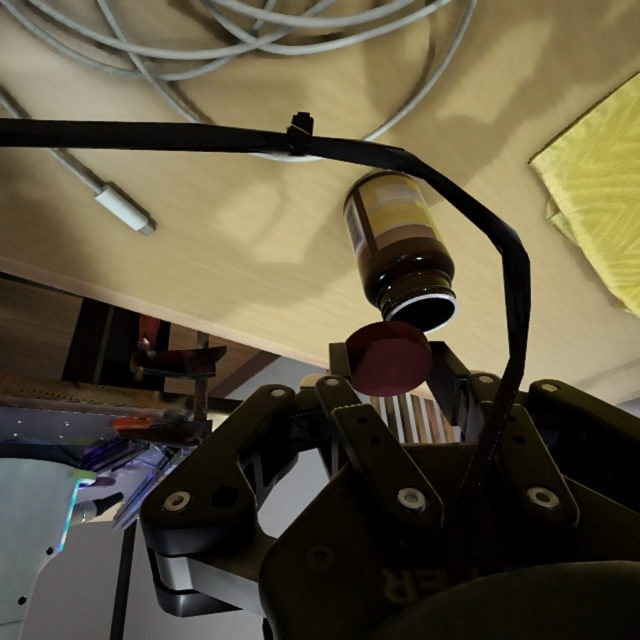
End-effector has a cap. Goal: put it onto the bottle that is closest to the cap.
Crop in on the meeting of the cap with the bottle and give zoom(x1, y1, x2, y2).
zoom(250, 180, 520, 450)
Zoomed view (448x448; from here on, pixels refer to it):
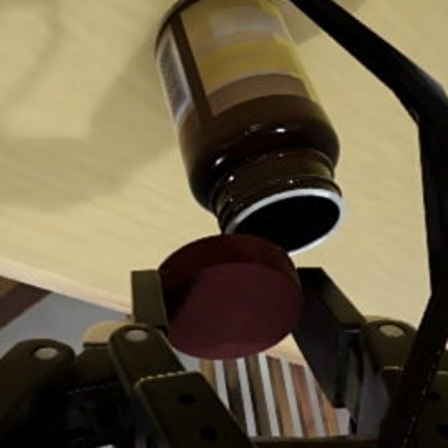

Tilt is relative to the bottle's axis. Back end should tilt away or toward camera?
away

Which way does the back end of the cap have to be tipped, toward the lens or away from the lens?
Away from the lens

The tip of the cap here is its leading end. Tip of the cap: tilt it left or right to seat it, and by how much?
Left by 1.9°

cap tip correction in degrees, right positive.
-1.9
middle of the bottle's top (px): [285, 228]
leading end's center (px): [223, 287]
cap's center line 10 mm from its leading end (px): [228, 314]
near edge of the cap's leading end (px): [204, 236]
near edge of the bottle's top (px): [278, 195]
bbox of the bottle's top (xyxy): [225, 190, 346, 260]
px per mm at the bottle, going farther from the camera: 1.7
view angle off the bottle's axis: 60.3°
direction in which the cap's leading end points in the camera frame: [-0.01, -0.66, 0.75]
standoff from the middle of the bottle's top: 13.1 mm
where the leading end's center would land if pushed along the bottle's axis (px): [212, 248]
